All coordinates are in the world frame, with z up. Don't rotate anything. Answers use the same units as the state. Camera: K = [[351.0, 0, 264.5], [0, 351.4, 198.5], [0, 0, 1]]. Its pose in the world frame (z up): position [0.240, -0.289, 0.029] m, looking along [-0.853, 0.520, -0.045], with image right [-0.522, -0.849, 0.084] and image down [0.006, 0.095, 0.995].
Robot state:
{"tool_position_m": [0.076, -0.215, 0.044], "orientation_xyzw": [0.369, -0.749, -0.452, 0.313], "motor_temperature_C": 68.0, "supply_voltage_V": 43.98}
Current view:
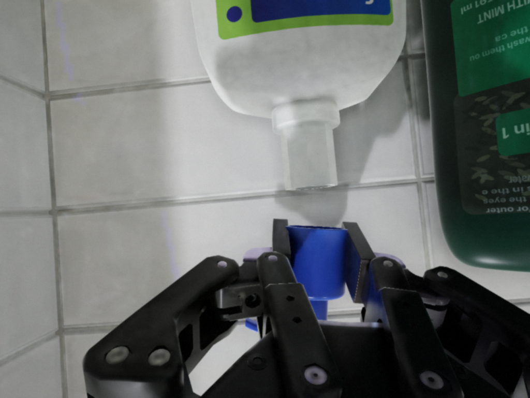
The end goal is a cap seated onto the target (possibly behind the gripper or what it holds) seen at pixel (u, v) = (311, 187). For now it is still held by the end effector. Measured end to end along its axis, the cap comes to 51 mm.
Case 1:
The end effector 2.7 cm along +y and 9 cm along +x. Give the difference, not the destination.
[0.090, 0.027, 0.000]

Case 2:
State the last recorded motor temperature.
68.0 C
